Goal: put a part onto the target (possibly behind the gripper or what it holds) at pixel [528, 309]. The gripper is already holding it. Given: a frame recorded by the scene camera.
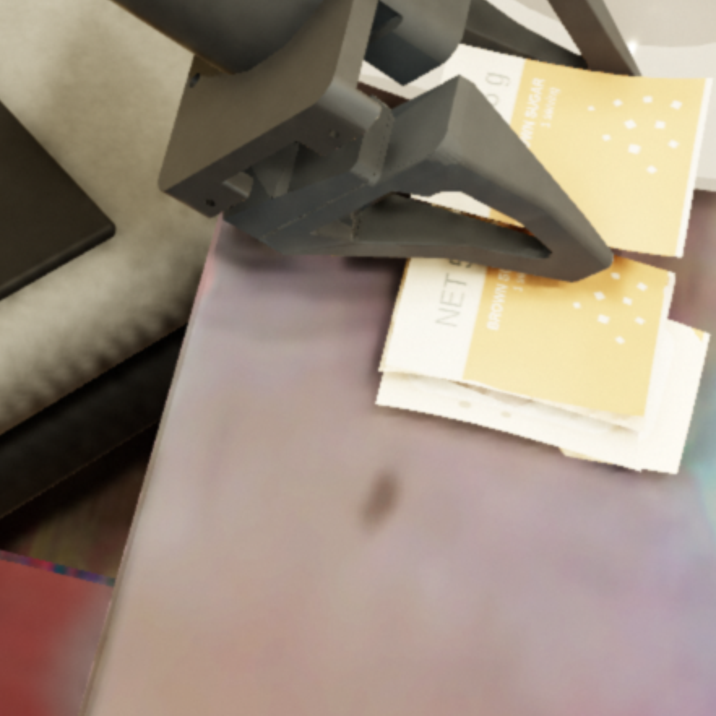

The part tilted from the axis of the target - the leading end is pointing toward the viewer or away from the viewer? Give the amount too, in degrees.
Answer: Away, 5 degrees
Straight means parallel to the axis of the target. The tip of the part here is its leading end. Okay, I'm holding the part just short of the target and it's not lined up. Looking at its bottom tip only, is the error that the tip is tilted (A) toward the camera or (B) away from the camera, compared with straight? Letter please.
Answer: B
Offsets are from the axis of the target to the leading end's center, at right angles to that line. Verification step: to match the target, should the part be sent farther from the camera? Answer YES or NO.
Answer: NO
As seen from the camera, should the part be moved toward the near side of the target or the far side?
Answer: near
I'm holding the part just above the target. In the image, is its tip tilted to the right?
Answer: Yes
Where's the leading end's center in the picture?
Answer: x=560, y=162
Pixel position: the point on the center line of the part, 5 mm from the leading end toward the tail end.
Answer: x=562, y=150
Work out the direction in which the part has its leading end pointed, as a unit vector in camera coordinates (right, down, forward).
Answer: [-0.08, 0.48, 0.87]
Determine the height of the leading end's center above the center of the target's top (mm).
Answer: 21.9 mm
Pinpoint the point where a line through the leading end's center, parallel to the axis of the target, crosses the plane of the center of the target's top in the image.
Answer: x=542, y=218
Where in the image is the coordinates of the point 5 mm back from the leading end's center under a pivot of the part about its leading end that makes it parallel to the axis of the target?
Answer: x=564, y=149
